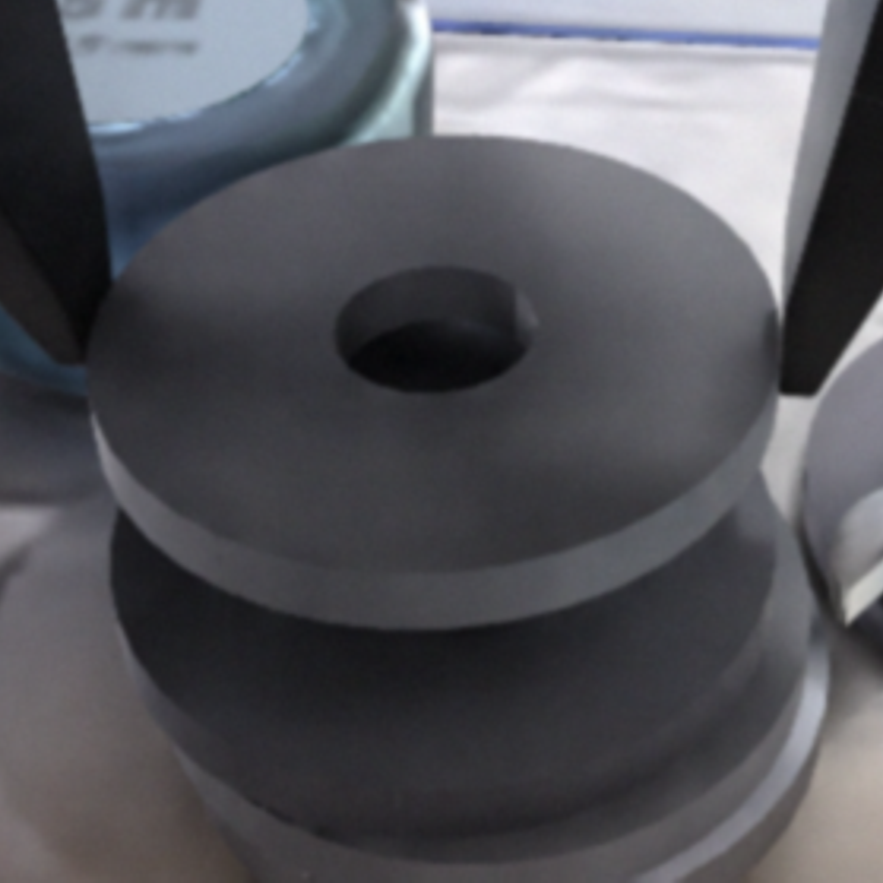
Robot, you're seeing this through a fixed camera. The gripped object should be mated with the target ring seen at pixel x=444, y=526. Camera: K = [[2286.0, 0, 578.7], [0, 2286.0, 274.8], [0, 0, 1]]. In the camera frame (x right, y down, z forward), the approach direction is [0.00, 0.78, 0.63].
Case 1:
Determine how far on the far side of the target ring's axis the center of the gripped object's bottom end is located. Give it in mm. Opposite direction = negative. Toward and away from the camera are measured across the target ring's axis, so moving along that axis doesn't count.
5.9
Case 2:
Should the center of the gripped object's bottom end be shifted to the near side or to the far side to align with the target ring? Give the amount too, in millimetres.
Near side, 5.9 mm
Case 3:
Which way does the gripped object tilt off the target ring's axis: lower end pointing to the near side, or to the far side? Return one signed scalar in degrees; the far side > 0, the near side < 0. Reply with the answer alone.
-1
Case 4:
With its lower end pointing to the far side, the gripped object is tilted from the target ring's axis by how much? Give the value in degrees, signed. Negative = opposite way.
-1
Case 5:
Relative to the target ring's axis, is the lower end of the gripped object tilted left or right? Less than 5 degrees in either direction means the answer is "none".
none
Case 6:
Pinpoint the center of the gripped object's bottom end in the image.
(438, 381)
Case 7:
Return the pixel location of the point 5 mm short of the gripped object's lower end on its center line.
(436, 346)
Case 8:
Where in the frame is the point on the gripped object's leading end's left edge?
(96, 404)
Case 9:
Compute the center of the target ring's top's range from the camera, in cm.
25.7 cm
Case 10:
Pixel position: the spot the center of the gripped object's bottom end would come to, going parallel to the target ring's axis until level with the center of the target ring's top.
(444, 489)
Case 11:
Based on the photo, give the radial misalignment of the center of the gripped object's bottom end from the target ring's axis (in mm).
5.9 mm
